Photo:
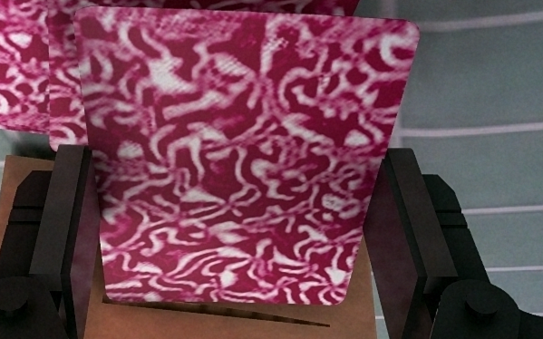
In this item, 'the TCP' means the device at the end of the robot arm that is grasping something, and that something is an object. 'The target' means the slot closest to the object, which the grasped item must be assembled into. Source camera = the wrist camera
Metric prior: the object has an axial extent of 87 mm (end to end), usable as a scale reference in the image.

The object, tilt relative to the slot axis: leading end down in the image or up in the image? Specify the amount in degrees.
10.9° down
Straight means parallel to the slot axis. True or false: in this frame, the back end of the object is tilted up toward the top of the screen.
True
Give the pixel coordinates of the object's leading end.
(225, 302)
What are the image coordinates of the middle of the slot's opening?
(219, 310)
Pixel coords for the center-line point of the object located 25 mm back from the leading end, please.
(230, 240)
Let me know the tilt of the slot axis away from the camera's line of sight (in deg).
25.6
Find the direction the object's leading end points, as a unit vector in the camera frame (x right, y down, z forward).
[-0.02, 0.65, 0.76]
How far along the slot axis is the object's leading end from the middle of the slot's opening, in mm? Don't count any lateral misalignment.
6 mm
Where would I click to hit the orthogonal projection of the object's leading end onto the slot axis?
(225, 302)
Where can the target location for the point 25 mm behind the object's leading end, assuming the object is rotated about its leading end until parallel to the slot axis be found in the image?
(256, 261)
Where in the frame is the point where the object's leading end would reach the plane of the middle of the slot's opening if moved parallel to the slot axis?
(218, 311)
